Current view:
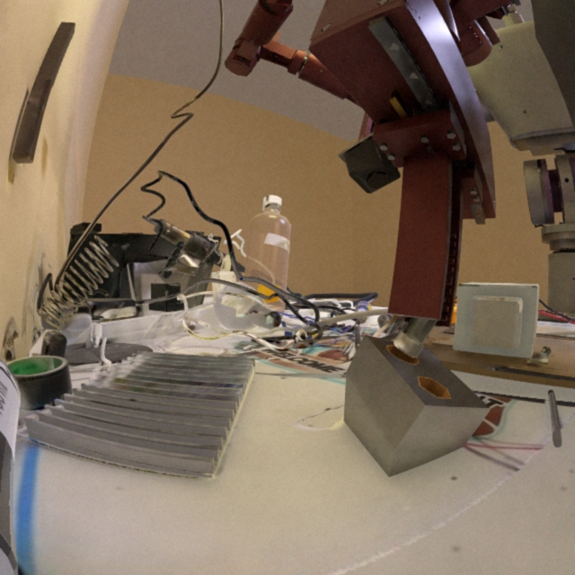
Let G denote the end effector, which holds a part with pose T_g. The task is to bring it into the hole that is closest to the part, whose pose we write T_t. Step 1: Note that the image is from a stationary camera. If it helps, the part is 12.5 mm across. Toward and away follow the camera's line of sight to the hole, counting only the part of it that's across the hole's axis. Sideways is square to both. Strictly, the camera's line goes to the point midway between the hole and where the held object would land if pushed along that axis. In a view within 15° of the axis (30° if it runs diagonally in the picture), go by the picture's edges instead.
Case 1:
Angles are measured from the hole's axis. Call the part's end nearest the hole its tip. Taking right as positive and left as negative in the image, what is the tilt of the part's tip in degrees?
-6°
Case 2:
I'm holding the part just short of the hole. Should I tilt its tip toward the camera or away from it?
Away from the camera.
